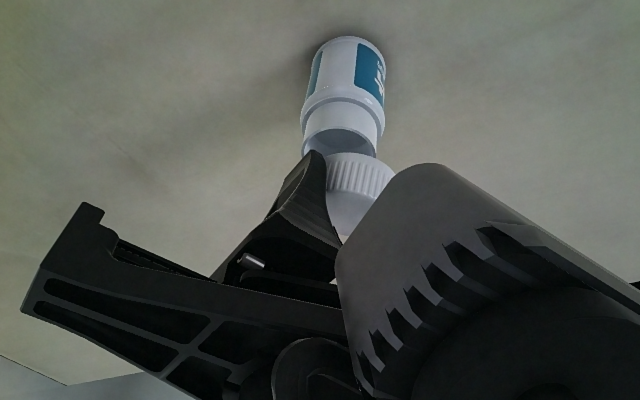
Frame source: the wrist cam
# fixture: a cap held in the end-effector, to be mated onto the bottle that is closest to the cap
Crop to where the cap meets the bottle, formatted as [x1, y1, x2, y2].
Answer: [260, 90, 430, 260]
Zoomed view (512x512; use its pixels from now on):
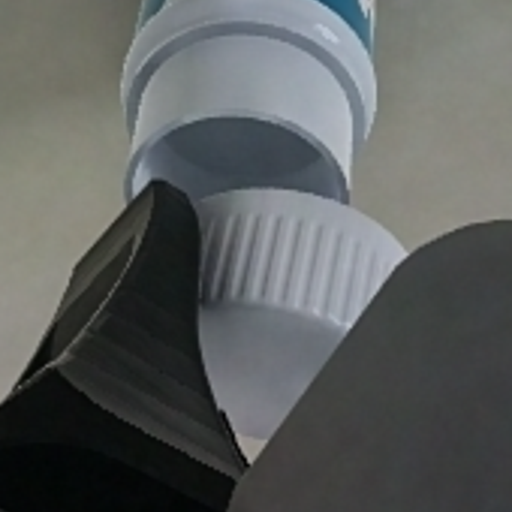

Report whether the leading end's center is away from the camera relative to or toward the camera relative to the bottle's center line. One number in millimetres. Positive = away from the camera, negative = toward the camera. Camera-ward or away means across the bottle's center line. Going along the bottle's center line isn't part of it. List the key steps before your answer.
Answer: Leading end at (286, 270), bottle at (235, 199)
Gap along the axis ≈ 4.3 mm
Pushed straight on, it lands at (288, 248)
Its miss has a component of 44.2 px away from the camera
Scale that way ≈ 5.37 px/mm
Offset = 44.2 / 5.37 = 8.2 mm
Answer: 8.2

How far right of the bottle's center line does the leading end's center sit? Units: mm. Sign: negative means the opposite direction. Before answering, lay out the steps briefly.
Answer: Leading end at (286, 270), bottle at (235, 199)
Gap along the axis ≈ 4.3 mm
Pushed straight on, it lands at (288, 248)
Its miss has a component of 57.1 px right
Scale that way ≈ 7.22 px/mm
Offset = 57.1 / 7.22 = 7.9 mm
Answer: 7.9

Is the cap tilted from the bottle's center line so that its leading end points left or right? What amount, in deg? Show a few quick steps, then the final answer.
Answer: Leading end at (286, 270)
10 mm back along its center line: (274, 329)
If it were straight, that would be at (283, 321)
The difference has a component of 7.1 px left
At about 7.48 px/mm, that's 7.1 / 7.48 = 0.9 mm
Its back end leans asin(0.9 / 10) = 5° that way, so its leading end points right
Answer: right, 5°

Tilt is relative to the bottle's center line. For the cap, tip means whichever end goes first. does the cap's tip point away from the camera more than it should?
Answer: no

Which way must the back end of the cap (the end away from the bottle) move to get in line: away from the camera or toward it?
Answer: Toward it

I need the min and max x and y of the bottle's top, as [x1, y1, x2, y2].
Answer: [123, 108, 349, 280]

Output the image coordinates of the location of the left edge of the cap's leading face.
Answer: (160, 248)

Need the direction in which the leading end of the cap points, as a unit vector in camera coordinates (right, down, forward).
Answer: [0.20, -0.82, 0.53]

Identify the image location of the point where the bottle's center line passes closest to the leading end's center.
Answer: (233, 220)

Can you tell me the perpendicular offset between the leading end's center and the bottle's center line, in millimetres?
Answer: 11.4 mm
